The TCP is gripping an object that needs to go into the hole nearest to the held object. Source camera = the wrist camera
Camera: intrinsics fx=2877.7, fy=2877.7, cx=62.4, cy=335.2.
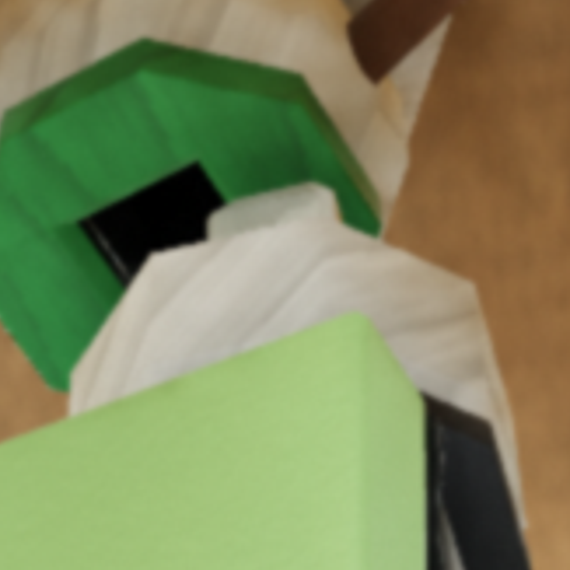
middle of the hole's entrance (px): x=172, y=253
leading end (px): x=284, y=223
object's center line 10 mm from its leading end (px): x=288, y=320
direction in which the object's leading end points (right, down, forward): [0.04, -0.62, 0.79]
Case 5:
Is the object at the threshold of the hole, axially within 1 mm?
yes
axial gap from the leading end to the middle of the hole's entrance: 0.7 mm
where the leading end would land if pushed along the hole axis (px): x=284, y=217
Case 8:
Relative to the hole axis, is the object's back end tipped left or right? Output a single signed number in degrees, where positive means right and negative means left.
0
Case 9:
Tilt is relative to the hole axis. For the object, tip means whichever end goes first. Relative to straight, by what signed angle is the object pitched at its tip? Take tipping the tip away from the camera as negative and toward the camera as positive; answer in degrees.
+4°
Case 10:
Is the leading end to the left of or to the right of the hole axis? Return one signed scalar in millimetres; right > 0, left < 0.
7.2
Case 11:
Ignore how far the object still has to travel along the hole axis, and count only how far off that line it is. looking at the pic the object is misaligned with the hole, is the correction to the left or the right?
to the left
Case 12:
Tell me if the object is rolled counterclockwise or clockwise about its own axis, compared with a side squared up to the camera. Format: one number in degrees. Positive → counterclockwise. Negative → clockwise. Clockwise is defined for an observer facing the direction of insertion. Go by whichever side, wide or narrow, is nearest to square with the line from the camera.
13
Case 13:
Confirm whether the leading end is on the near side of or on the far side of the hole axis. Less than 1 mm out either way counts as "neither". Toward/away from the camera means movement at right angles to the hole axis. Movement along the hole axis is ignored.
near side
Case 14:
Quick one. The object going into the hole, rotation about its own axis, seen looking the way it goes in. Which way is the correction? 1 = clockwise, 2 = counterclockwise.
2
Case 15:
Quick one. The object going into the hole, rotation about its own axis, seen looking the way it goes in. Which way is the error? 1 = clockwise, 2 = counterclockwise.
1
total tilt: 4 degrees
